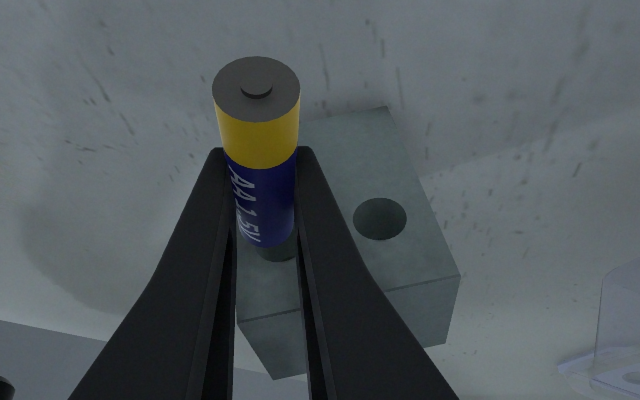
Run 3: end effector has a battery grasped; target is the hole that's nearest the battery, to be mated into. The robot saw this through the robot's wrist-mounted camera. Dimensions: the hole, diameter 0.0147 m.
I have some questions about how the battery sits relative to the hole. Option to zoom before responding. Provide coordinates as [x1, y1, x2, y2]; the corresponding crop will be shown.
[120, 0, 450, 330]
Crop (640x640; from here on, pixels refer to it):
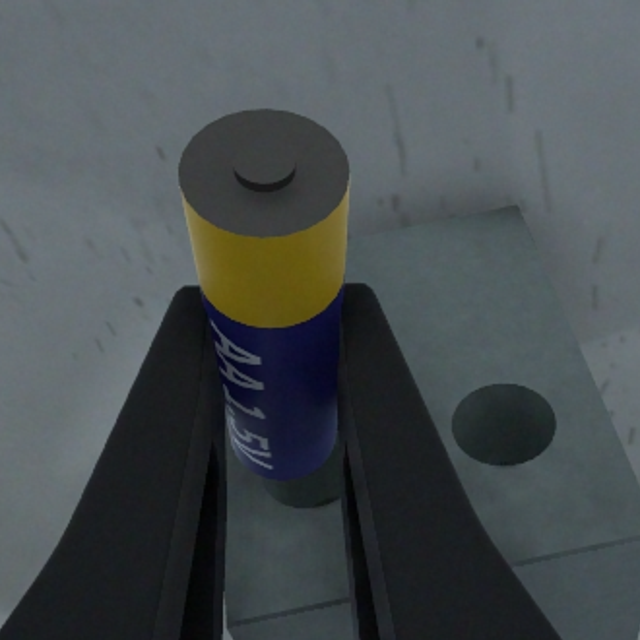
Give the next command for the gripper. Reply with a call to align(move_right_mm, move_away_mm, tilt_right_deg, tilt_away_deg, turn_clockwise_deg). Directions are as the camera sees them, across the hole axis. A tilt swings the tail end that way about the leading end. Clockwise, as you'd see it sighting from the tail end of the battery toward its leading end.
align(2.2, 1.5, -7, 15, 0)
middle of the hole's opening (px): (312, 463)
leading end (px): (283, 432)
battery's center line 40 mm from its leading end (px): (269, 237)
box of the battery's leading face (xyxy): [230, 386, 336, 481]
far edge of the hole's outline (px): (298, 425)
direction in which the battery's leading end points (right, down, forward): [-0.08, 0.48, 0.87]
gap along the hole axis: 10.4 mm
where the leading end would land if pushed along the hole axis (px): (300, 477)
